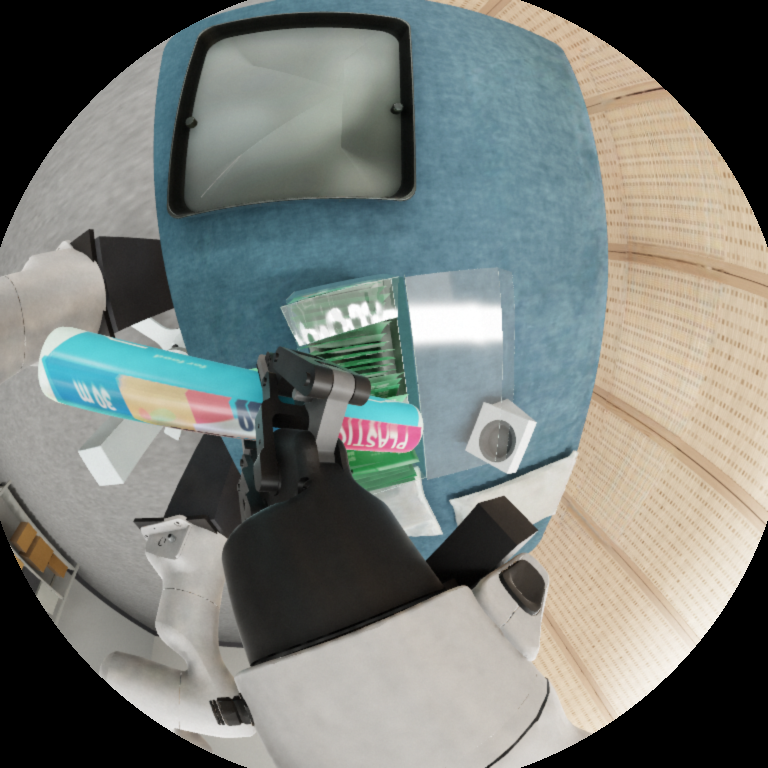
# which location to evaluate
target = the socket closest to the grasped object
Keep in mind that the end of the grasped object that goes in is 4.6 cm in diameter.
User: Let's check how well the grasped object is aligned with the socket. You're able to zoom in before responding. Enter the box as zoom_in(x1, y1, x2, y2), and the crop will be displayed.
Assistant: zoom_in(300, 300, 600, 600)
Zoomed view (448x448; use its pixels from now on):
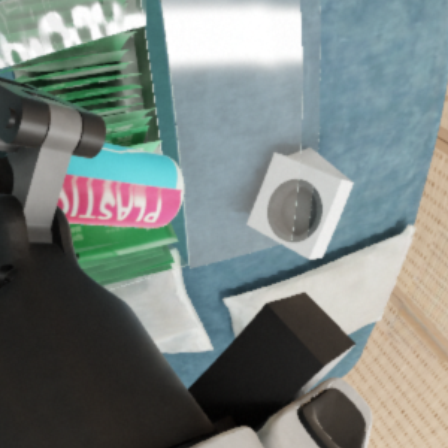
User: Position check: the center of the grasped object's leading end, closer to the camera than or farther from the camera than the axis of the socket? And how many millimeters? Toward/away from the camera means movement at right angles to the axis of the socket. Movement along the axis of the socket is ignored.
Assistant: Closer, 5.6 mm
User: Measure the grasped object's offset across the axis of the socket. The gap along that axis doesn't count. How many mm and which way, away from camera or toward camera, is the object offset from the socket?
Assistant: 5.6 mm toward the camera.
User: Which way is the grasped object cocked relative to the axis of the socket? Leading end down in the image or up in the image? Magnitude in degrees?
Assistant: Up, 0.8°
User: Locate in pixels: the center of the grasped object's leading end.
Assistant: (159, 191)
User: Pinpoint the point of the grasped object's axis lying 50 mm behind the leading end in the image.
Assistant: (93, 183)
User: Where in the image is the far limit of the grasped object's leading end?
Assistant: (135, 188)
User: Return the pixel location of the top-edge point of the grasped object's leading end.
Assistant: (163, 155)
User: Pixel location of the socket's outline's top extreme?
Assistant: (296, 184)
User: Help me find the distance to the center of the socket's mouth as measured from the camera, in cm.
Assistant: 42.1 cm
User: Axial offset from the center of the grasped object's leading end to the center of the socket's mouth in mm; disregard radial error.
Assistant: Can't tell exactly at this size: probably 185 to 228 mm. A closer look would settle it.
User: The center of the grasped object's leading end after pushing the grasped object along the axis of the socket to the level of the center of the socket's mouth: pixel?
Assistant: (299, 208)
